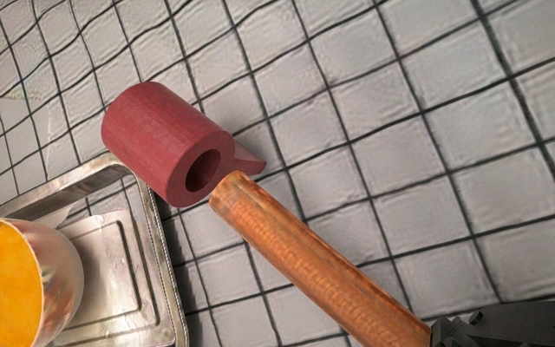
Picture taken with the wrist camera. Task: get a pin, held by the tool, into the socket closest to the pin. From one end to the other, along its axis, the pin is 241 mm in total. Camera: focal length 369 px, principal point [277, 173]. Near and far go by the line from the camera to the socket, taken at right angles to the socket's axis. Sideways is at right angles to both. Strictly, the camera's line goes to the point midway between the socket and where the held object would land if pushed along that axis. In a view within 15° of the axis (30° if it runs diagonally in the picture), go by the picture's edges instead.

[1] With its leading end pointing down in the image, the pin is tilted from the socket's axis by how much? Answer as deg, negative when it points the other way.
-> -1
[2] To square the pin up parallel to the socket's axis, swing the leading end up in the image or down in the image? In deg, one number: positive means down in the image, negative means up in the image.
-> 1
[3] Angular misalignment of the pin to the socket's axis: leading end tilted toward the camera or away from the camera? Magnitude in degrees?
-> 6° toward
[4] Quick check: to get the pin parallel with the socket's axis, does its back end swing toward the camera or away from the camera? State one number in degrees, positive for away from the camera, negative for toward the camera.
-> -6
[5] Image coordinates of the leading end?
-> [223, 187]
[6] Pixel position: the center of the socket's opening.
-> [203, 171]
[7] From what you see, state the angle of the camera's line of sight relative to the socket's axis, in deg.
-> 61
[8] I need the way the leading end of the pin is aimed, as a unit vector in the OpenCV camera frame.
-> [-0.76, -0.61, 0.25]
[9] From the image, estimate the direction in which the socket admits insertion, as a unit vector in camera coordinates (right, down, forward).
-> [-0.75, -0.56, 0.35]
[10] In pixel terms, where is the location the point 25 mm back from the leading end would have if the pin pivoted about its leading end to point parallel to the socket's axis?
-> [259, 216]
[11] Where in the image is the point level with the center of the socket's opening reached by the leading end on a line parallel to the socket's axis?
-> [203, 171]
